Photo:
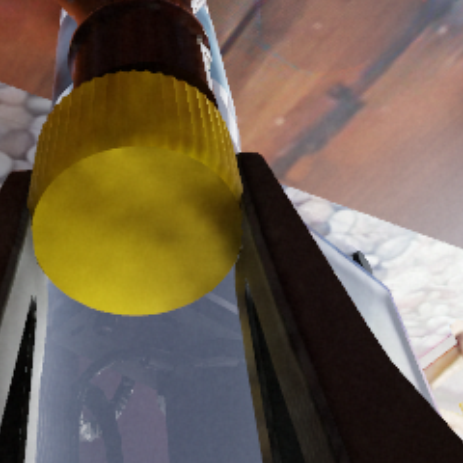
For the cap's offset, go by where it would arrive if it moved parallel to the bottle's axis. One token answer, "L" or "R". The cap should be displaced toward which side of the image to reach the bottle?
R
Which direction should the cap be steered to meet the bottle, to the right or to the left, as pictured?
It should be steered to the right.
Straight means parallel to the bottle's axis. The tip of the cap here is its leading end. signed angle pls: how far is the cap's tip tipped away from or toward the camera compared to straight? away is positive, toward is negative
+9°
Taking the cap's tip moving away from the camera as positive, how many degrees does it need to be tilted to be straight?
-9°
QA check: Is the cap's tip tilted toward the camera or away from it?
The tip is tilted 9° away from the camera.
